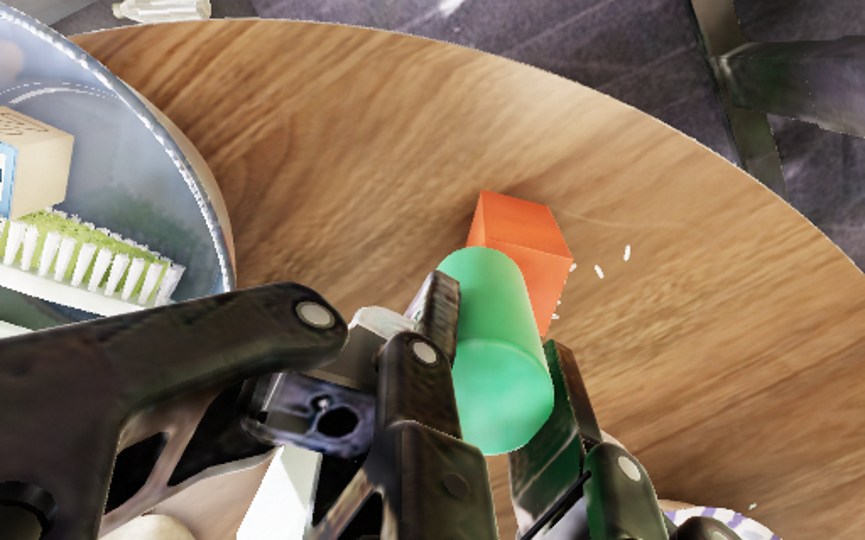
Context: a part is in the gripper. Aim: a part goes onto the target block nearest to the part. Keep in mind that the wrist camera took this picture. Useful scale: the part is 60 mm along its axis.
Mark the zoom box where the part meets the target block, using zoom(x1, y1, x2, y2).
zoom(310, 100, 660, 450)
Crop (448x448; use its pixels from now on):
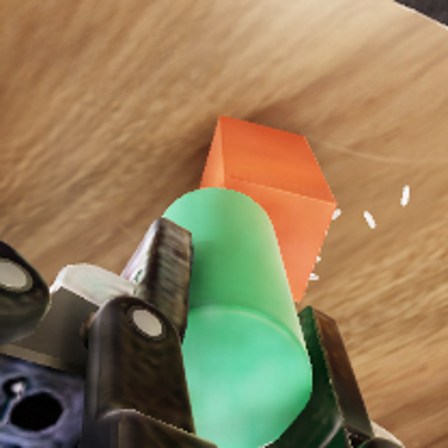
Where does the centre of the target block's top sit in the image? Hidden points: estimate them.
[263, 241]
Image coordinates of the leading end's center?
[215, 241]
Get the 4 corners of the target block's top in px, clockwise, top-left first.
[223, 173], [339, 203], [301, 304], [192, 277]
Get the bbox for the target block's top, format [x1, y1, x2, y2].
[192, 173, 339, 304]
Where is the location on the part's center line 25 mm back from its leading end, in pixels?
[216, 289]
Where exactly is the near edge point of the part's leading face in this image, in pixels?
[208, 185]
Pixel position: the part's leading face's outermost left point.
[156, 248]
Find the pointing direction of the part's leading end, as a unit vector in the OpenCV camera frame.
[0.07, -0.37, 0.93]
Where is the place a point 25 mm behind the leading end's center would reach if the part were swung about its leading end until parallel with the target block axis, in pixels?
[216, 290]
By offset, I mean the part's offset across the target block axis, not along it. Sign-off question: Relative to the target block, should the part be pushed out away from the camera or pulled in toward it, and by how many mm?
Out away from the camera, 3 mm
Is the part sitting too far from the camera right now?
No
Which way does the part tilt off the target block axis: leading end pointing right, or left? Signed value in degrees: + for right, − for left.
0
